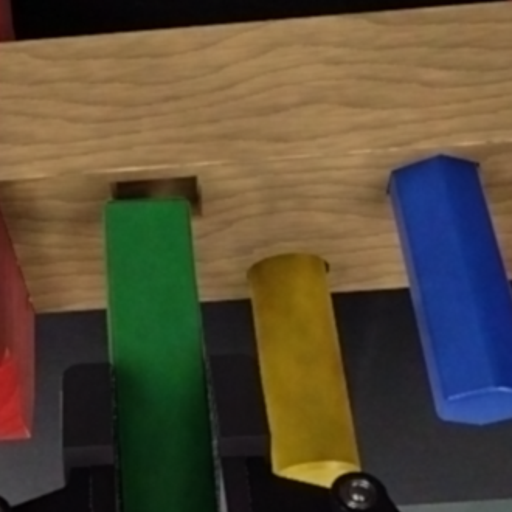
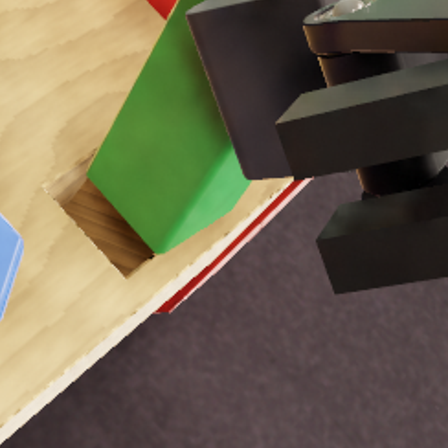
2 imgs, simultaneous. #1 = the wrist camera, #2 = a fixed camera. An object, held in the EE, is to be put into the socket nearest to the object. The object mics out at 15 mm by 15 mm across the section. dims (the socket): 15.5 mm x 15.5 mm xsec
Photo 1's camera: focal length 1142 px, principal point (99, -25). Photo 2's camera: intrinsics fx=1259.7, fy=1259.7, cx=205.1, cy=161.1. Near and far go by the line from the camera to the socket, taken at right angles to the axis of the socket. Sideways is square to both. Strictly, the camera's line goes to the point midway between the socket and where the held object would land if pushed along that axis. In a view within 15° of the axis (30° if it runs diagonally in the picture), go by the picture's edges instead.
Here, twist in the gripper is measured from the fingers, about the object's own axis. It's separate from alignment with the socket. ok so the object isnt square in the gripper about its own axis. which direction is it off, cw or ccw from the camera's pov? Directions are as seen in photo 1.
cw
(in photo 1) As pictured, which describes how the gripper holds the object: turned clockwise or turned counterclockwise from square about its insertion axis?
It's held turned clockwise from square.
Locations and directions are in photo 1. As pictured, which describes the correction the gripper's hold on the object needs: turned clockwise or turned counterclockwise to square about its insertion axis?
It needs to be turned counterclockwise.
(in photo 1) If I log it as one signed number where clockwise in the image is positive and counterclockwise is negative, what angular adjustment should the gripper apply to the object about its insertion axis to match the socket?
-5.4°
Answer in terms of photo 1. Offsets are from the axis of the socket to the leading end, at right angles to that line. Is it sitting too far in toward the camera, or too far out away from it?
Too far in toward the camera
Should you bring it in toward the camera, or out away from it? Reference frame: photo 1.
Out away from it
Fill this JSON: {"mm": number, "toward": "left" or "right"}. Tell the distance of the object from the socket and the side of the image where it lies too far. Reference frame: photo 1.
{"mm": 2.4, "toward": "left"}
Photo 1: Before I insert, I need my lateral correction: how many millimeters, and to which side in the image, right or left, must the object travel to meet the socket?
2.4 mm, right
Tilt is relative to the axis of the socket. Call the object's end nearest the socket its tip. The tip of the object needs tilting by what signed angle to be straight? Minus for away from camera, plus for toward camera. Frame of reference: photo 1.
-5.9°
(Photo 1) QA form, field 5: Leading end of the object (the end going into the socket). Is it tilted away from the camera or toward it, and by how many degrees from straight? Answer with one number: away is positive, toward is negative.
-5.9°
